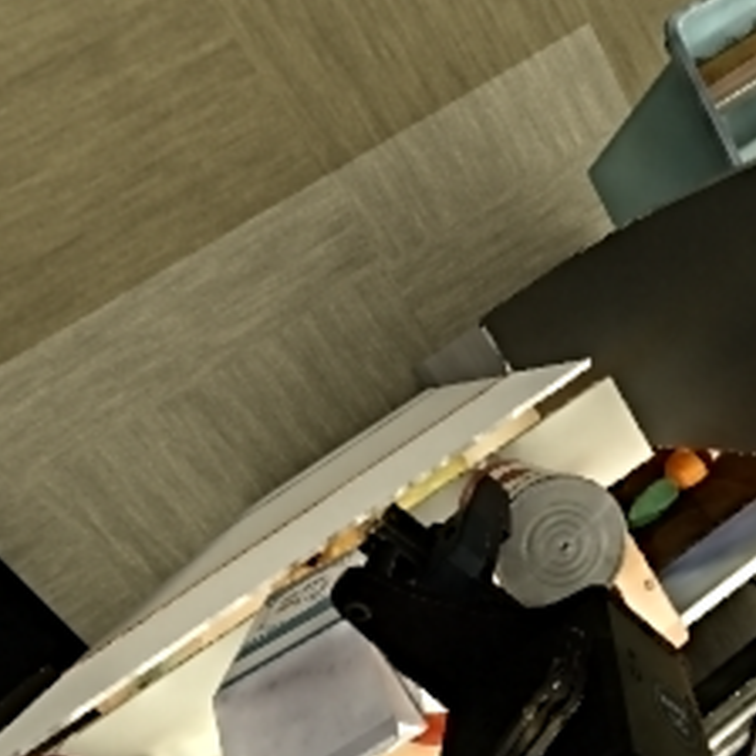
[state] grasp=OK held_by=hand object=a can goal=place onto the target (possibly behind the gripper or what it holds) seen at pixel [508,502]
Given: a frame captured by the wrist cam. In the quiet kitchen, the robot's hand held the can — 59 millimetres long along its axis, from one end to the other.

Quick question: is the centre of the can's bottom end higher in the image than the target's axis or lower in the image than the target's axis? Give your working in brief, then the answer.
Leading end at [508, 510], target at [508, 502]
Gap along the axis ≈ 1.0 mm
Pushed straight on, it lands at [507, 510]
Its miss has a component of 8.1 px toward the bottom of the picture
Scale that way ≈ 2.43 px/mm
Offset = 8.1 / 2.43 = 3.3 mm
Answer: lower

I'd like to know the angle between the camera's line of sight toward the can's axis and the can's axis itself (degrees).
19 degrees

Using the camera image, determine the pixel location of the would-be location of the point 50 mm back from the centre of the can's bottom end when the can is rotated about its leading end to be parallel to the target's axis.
[549, 542]
